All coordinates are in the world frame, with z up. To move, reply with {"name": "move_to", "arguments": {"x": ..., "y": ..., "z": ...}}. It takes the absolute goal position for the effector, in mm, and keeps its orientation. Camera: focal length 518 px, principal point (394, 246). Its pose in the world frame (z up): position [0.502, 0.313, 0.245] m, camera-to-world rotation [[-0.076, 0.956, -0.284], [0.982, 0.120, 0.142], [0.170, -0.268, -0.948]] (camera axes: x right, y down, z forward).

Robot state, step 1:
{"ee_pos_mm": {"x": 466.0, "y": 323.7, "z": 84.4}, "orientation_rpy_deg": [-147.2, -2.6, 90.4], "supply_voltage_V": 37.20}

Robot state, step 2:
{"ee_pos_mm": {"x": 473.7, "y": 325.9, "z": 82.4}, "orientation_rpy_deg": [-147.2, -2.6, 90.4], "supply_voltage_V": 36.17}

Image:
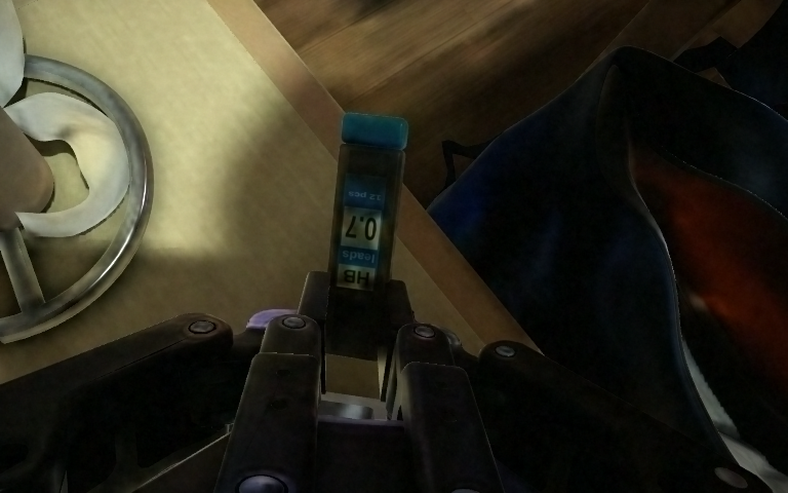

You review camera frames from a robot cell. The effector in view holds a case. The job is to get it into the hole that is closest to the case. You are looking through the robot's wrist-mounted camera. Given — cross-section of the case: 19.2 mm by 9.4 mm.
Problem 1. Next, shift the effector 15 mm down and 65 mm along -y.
{"name": "move_to", "arguments": {"x": 473.7, "y": 260.9, "z": 67.4}}
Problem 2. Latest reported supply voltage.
36.17 V
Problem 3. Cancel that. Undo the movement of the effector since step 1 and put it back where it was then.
{"name": "move_to", "arguments": {"x": 466.0, "y": 323.7, "z": 84.4}}
